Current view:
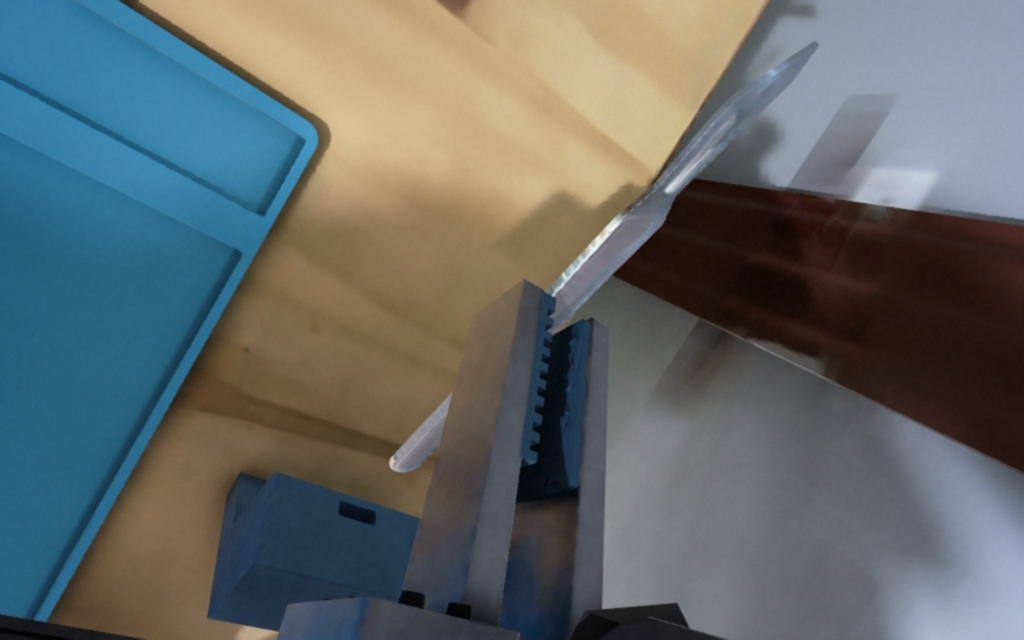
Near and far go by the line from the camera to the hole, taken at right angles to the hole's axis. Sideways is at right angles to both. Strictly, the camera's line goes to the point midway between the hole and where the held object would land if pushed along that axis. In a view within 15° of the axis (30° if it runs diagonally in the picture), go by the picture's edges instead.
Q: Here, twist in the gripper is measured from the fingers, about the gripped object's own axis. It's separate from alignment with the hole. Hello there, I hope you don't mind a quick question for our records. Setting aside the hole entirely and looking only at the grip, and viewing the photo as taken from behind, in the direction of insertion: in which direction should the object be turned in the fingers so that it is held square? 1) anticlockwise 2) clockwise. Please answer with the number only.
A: 2

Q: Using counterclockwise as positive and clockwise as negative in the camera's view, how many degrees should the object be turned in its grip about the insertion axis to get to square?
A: -10°

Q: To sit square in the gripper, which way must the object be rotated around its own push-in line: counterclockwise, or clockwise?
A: It must be rotated clockwise, by 10 degrees.

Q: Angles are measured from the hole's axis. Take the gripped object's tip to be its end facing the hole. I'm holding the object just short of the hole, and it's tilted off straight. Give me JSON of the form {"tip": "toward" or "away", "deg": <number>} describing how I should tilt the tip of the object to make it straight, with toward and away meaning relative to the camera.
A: {"tip": "toward", "deg": 6}

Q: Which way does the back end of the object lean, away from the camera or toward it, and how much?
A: Toward the camera, 6 degrees.

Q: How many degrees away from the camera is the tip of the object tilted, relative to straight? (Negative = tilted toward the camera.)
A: 6°

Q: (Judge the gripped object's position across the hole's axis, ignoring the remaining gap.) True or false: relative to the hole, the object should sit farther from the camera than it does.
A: False

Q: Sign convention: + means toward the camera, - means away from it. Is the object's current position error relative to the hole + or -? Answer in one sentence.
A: The error is -.

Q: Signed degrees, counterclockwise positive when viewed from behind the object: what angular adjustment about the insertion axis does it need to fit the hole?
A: -8

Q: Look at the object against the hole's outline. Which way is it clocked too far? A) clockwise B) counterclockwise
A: B

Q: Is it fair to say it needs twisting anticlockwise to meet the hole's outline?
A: No
